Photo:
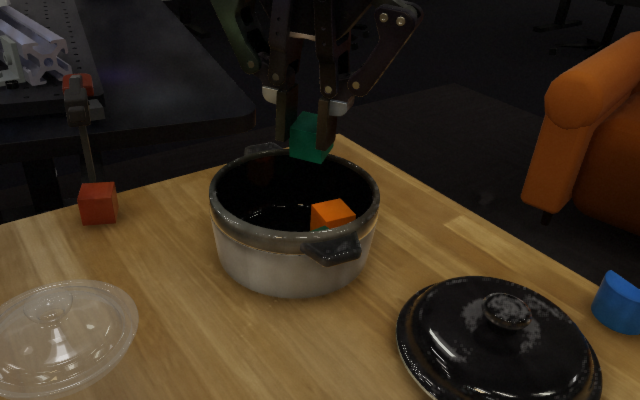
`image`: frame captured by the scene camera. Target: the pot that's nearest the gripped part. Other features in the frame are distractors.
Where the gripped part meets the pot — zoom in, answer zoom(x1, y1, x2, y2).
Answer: zoom(160, 50, 490, 380)
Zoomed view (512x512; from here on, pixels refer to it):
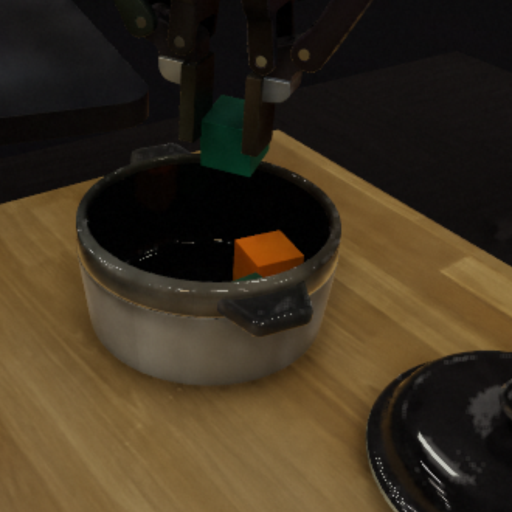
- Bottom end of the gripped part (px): (235, 157)
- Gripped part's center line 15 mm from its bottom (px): (235, 131)
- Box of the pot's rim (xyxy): [86, 156, 332, 280]
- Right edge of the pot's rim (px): (332, 216)
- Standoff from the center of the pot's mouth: 17.3 mm
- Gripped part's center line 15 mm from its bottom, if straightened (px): (237, 129)
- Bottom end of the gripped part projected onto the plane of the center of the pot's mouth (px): (233, 189)

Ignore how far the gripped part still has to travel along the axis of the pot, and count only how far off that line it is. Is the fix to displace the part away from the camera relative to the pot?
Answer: No

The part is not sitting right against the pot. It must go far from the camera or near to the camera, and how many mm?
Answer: Near to the camera, by 22.1 mm.

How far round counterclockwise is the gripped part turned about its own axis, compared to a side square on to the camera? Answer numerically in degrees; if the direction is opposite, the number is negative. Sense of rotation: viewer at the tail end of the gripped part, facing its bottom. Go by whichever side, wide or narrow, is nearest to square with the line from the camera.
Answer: -23

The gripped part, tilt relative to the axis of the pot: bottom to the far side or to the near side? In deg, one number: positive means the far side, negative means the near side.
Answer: 8

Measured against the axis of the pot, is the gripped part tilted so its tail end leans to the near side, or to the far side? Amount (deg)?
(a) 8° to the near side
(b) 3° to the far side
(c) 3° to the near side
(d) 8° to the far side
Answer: a

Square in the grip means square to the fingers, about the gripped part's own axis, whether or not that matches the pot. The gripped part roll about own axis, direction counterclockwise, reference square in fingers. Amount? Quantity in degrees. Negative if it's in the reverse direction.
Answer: 0

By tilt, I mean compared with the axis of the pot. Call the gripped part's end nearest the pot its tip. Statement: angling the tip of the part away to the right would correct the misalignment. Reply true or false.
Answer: false

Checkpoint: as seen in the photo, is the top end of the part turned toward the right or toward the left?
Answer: left

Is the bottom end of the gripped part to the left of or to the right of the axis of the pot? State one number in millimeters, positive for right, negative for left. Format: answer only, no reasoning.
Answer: 10.7

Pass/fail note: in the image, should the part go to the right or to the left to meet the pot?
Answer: To the left
